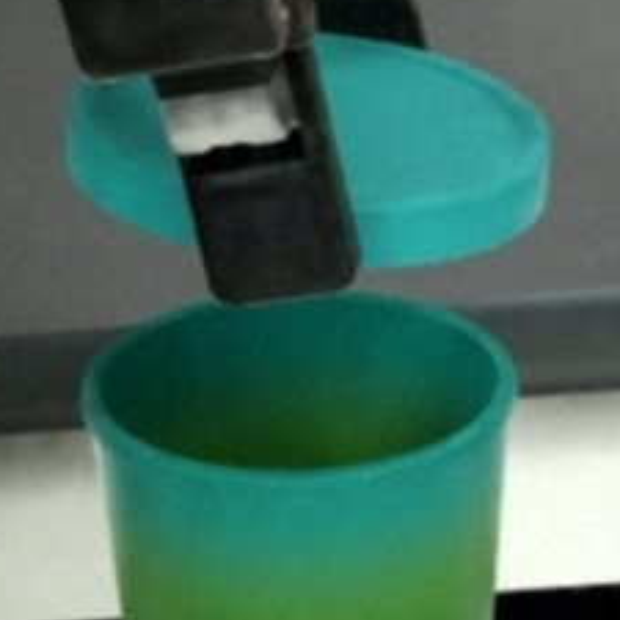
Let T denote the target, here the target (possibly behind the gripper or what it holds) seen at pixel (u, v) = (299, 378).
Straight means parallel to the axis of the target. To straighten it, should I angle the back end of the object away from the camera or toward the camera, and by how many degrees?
Toward the camera, 2 degrees

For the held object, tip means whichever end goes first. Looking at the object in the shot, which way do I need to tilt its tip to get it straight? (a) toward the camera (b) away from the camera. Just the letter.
b

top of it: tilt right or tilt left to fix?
left

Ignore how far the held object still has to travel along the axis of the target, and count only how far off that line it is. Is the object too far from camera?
Yes

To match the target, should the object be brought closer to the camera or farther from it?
Closer
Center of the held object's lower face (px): (307, 174)
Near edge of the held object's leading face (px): (311, 268)
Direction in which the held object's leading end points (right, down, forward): [-0.11, 0.90, 0.42]
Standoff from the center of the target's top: 32.2 mm
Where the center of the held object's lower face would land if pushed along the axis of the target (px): (314, 365)
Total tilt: 6°
